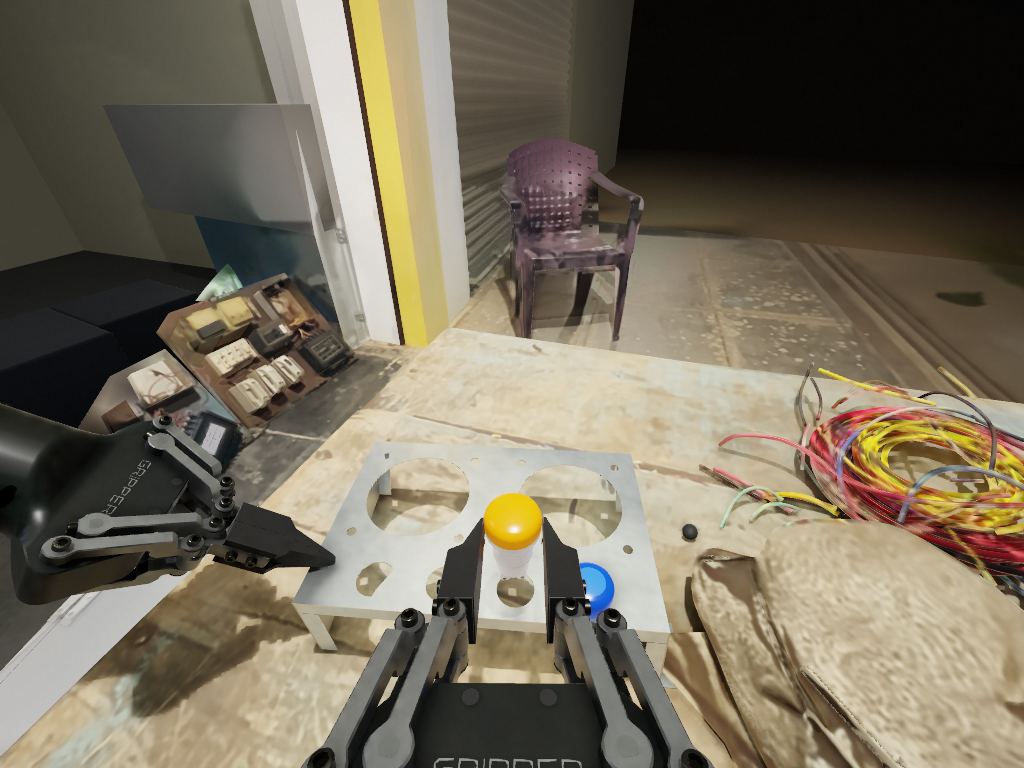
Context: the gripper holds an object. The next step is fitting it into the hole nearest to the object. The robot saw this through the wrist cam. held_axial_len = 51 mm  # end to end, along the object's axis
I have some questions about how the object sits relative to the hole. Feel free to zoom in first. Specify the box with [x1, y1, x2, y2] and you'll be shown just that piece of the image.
[400, 440, 580, 620]
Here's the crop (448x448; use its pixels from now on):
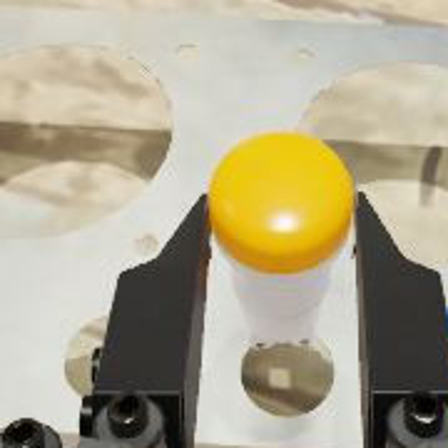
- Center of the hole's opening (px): [287, 370]
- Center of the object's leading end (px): [280, 324]
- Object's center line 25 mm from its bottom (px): [280, 257]
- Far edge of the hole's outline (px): [287, 326]
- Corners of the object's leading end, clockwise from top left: [246, 302], [309, 297], [315, 348], [249, 352]
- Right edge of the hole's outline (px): [335, 370]
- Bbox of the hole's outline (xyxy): [240, 326, 334, 417]
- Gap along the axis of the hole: 21.9 mm
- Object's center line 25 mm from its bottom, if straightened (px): [279, 251]
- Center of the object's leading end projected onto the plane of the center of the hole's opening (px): [280, 381]
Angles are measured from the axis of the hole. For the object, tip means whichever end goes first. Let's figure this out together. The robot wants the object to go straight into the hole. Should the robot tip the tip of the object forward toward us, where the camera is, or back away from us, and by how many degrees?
Forward toward us, 3 degrees.
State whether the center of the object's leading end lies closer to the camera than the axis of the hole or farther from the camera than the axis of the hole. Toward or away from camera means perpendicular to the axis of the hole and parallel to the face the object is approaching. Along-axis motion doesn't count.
Closer
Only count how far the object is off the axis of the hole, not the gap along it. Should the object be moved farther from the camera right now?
Yes
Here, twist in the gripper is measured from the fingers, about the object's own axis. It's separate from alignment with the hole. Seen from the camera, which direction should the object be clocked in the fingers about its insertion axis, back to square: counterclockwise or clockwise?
clockwise
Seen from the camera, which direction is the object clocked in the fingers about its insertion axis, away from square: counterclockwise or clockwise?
counterclockwise
